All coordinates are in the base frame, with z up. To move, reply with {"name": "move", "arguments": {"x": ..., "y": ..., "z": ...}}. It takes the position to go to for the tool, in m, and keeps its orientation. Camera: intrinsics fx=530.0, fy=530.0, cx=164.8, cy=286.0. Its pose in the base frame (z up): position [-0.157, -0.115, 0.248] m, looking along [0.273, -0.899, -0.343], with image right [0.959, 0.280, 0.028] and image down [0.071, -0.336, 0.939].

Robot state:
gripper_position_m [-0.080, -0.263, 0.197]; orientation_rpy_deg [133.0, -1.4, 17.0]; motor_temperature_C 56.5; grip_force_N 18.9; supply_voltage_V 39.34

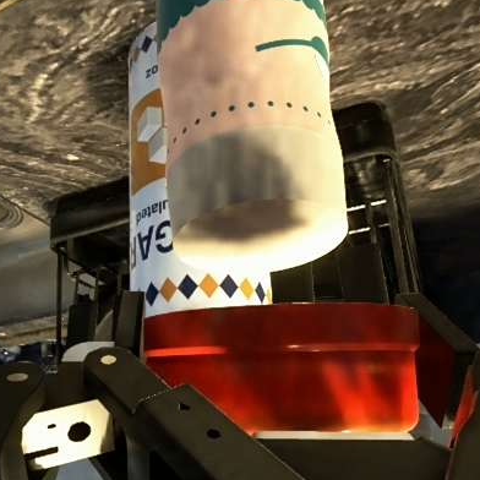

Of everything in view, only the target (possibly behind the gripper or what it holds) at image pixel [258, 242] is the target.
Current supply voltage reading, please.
39.34 V
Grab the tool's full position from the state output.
[-0.080, -0.263, 0.197]
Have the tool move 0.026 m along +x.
{"name": "move", "arguments": {"x": -0.054, "y": -0.263, "z": 0.197}}
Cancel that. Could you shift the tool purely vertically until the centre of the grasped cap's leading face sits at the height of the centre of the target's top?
{"name": "move", "arguments": {"x": -0.080, "y": -0.263, "z": 0.160}}
